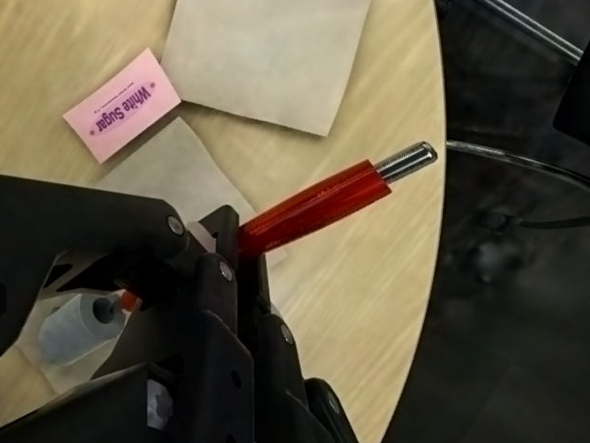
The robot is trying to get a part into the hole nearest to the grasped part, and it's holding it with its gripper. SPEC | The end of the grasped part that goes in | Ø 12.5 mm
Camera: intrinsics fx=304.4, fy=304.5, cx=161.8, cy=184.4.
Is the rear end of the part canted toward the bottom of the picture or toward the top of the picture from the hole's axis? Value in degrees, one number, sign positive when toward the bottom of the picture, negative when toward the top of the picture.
4

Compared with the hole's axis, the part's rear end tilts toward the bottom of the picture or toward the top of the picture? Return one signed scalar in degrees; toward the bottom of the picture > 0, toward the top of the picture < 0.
4

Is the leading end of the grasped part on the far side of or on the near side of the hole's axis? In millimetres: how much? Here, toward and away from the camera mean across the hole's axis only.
0 mm
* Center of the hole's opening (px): (103,310)
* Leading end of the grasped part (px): (110,310)
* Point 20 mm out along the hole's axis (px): (128,293)
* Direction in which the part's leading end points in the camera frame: [-0.68, 0.51, 0.52]
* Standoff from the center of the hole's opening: 4 mm
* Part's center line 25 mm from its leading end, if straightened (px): (143,289)
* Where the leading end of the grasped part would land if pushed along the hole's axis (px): (106,313)
